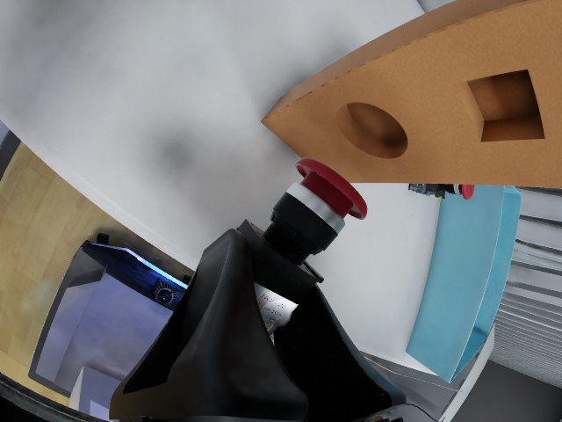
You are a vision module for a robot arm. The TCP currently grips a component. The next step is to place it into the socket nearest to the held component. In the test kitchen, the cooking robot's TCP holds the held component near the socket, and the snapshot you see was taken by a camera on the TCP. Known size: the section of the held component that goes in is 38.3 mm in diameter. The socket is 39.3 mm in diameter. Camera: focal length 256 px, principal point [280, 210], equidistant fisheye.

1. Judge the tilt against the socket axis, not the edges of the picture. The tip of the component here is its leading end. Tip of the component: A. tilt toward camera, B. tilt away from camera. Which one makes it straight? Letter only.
B
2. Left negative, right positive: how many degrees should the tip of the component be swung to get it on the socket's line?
-8°
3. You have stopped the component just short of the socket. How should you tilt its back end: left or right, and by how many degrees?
Right, 8°
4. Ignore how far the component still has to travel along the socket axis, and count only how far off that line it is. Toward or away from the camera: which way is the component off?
Toward the camera
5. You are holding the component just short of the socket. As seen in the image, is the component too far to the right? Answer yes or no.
No
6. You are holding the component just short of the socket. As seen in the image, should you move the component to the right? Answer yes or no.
Yes
